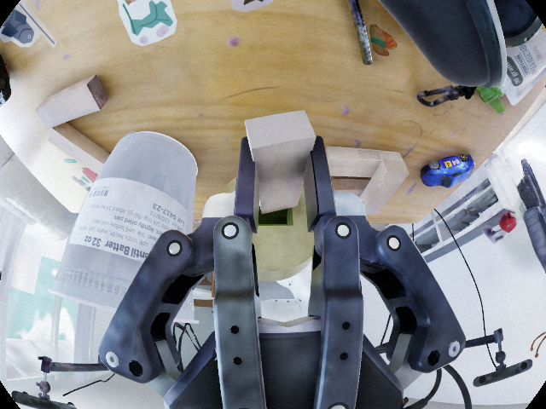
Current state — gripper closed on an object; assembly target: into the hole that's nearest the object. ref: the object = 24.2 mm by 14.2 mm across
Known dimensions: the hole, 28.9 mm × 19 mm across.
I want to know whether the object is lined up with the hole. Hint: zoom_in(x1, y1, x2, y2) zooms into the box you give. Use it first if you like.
zoom_in(170, 60, 370, 260)
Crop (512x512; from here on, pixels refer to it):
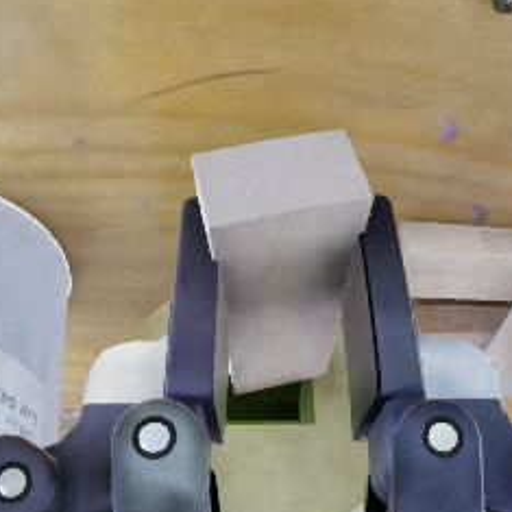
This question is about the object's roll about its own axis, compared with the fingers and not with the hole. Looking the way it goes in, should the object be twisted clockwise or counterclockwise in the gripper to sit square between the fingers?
It should be twisted clockwise in the gripper.
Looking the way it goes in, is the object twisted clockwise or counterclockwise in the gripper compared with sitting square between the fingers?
It's twisted counterclockwise in the gripper.
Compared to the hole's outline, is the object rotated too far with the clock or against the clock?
against
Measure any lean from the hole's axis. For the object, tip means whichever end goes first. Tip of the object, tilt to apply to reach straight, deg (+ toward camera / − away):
11°
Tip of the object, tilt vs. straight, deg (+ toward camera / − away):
-11°
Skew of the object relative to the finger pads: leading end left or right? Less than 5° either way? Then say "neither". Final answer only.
neither
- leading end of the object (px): (274, 360)
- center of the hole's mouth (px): (257, 391)
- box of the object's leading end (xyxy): [223, 326, 325, 395]
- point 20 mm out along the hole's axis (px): (258, 354)
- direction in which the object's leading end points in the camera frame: [0.00, 0.34, 0.94]
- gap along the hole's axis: 17.6 mm
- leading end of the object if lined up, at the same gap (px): (258, 359)
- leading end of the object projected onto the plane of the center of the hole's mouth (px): (271, 392)
